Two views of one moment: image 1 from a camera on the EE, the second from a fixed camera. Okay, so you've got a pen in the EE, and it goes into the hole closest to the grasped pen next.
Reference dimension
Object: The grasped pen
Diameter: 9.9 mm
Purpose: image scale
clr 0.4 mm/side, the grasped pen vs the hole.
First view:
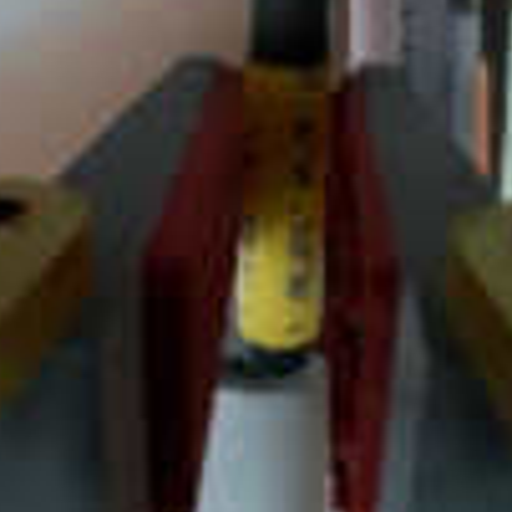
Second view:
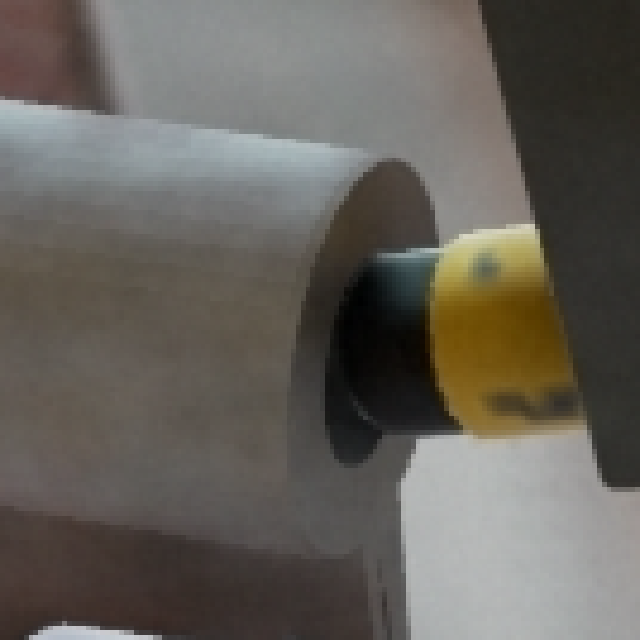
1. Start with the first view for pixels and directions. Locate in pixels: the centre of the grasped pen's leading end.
(277, 362)

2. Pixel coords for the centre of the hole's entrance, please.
(259, 367)

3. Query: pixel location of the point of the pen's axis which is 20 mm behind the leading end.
(282, 223)

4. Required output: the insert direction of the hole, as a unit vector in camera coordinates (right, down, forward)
[-0.04, 0.99, 0.17]

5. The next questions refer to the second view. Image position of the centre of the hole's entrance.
(367, 357)

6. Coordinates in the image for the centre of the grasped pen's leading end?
(373, 350)

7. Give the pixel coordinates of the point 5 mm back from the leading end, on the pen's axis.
(466, 339)

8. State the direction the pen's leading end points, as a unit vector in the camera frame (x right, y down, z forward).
[-0.94, 0.13, 0.33]

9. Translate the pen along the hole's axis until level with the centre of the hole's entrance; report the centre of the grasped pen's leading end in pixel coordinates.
(348, 346)

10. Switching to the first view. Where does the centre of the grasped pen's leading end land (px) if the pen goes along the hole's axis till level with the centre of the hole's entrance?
(276, 372)

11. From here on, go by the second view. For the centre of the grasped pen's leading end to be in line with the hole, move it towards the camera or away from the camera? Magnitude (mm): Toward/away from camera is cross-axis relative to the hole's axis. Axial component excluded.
2.9 mm away

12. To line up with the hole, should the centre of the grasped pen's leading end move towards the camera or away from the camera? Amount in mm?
2.9 mm away

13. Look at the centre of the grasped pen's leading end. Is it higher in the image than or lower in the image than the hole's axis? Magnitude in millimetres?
0.4 mm higher

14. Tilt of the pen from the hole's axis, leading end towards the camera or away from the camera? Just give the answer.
Away

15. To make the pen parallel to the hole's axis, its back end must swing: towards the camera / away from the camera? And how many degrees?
8 deg away

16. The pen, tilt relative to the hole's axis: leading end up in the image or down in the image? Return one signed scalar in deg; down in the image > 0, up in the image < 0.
14

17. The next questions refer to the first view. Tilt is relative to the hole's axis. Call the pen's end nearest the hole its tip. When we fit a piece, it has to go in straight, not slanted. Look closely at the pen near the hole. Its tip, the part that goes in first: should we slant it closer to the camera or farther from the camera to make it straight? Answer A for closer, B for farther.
A
